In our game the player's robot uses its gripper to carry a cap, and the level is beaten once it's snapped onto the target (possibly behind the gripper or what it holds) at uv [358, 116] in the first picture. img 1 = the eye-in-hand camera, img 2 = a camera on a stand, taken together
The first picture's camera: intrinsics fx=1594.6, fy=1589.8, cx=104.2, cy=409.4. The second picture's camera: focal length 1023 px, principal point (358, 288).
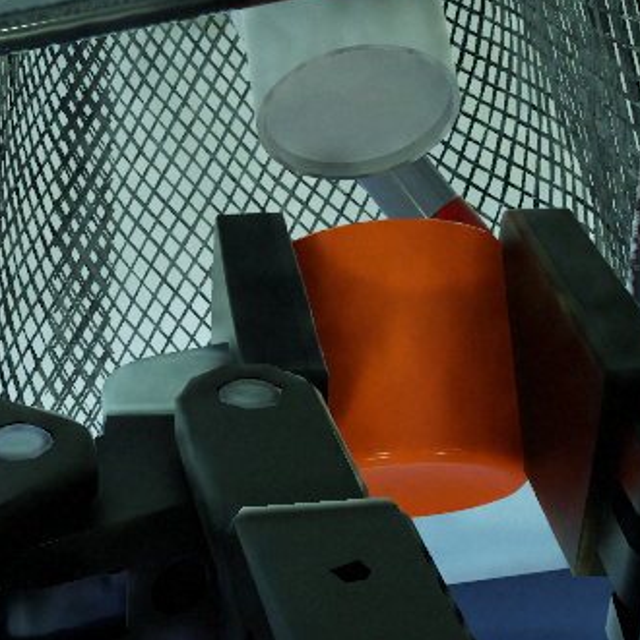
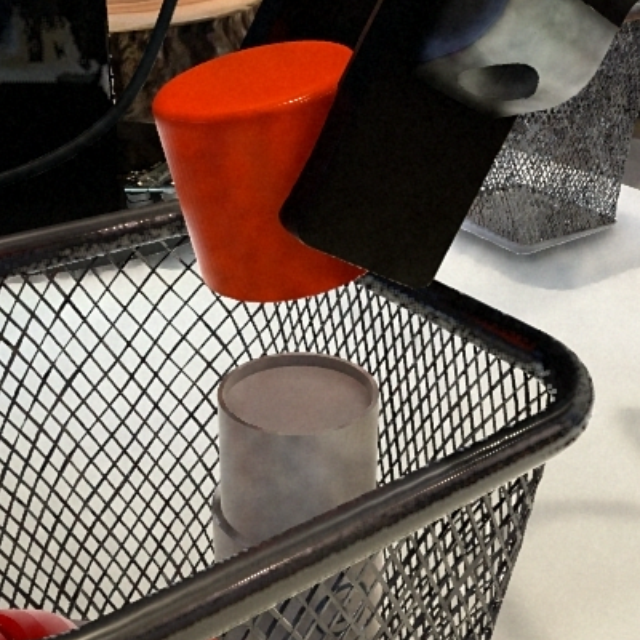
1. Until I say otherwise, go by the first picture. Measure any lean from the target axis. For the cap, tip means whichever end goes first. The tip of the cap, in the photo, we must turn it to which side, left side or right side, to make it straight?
left
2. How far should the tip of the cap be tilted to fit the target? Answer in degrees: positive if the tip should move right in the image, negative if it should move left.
-4°
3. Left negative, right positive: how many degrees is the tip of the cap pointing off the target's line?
4°
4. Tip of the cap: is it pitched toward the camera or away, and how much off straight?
Toward, 13°
